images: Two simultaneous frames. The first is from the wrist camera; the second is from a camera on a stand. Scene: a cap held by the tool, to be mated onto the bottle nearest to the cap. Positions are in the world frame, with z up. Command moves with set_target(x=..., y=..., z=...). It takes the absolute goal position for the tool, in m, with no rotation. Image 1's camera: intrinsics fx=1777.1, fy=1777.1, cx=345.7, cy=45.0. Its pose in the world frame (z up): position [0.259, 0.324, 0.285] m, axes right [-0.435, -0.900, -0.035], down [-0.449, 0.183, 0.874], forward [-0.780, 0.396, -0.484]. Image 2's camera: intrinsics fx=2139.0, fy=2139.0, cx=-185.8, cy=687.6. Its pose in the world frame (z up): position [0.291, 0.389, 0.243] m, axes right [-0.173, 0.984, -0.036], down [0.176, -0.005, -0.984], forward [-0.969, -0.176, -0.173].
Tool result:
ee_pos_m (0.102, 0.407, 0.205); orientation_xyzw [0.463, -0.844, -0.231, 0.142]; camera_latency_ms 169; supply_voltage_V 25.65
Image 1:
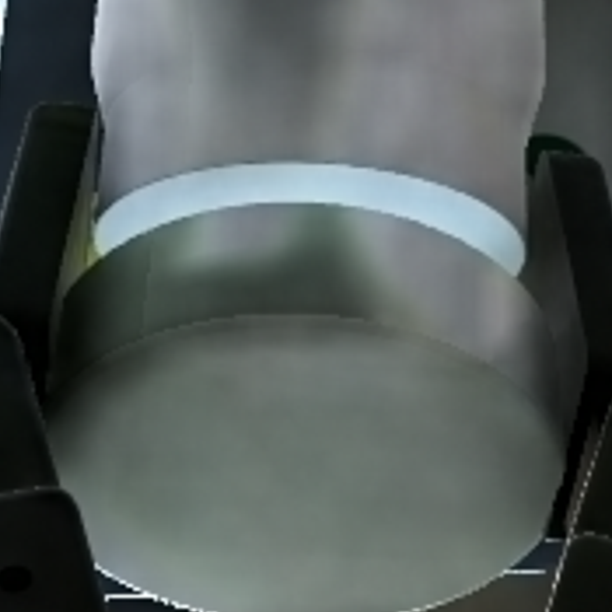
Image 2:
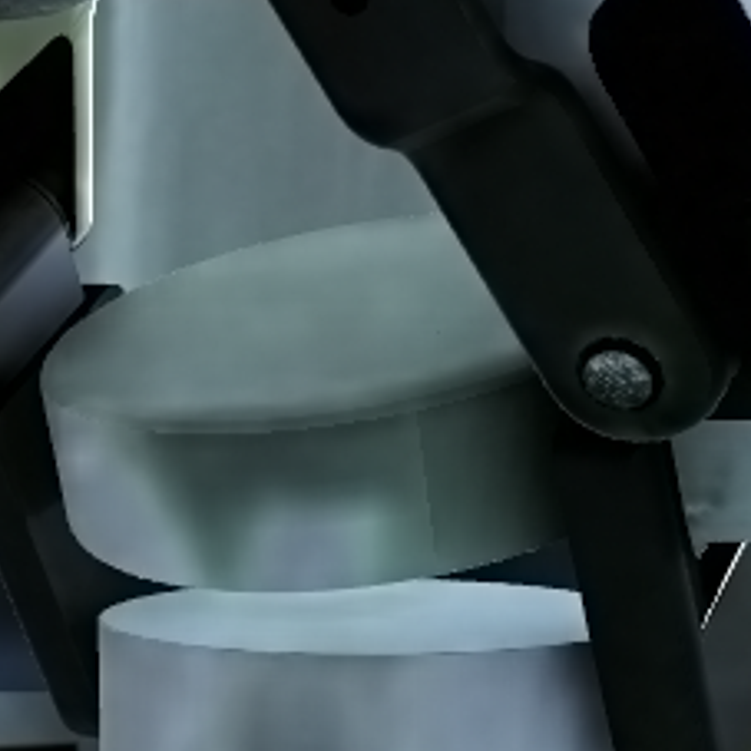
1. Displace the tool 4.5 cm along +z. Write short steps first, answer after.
Now at (0.102, 0.407, 0.205)
Move by (0.000, 0.000, 0.045)
x: 0.102 + 0.000 = 0.102
y: 0.407 + 0.000 = 0.407
z: 0.205 + 0.045 = 0.250
Answer: set_target(x=0.102, y=0.407, z=0.250)
